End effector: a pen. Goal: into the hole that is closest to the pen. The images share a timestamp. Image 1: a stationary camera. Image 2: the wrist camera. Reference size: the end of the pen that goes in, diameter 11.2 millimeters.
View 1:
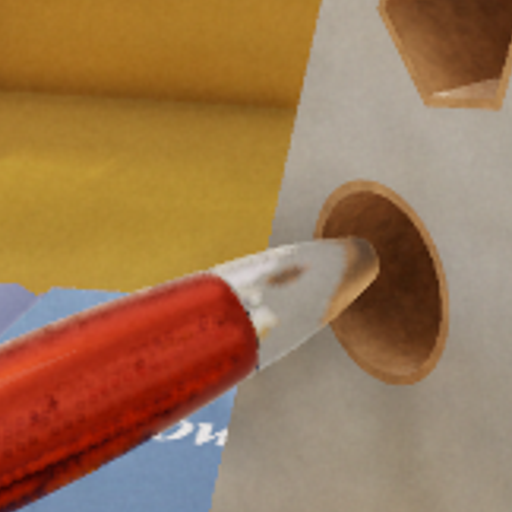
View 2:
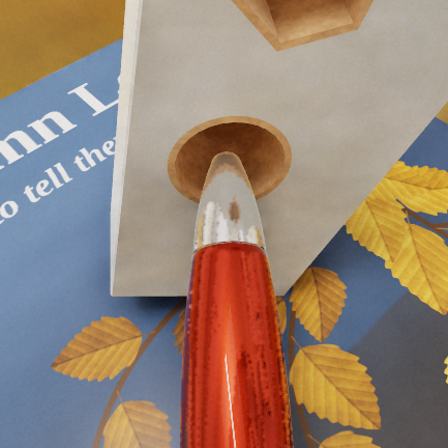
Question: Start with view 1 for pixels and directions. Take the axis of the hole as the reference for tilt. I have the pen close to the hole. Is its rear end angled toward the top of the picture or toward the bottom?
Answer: Bottom
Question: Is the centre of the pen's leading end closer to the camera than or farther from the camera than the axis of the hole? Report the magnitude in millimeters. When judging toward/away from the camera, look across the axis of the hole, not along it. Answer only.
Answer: closer, 0.6 mm
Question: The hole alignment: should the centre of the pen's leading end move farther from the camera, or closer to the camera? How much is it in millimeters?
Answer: farther, 0.6 mm
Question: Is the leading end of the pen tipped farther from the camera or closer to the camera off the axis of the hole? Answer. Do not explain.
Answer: closer
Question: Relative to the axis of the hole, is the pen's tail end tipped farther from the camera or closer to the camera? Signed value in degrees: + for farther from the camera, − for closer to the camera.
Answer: 10.9
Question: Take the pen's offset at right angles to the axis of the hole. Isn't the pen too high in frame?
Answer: Yes
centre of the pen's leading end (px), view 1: [369, 255]
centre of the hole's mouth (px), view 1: [379, 283]
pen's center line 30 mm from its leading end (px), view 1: [80, 392]
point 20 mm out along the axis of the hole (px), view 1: [200, 340]
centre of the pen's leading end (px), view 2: [226, 158]
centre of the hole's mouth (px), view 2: [230, 167]
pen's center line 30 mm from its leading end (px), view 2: [234, 369]
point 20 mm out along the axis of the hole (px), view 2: [252, 282]
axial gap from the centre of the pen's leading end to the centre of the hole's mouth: 0.6 mm
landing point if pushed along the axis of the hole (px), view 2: [225, 155]
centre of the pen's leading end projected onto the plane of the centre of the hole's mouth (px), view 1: [374, 254]
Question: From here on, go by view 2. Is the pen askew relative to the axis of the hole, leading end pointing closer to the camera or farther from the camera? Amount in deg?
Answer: closer, 10.9 deg
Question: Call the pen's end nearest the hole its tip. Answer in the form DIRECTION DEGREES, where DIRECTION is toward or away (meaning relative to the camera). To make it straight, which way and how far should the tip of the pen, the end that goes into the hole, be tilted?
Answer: away 10.9
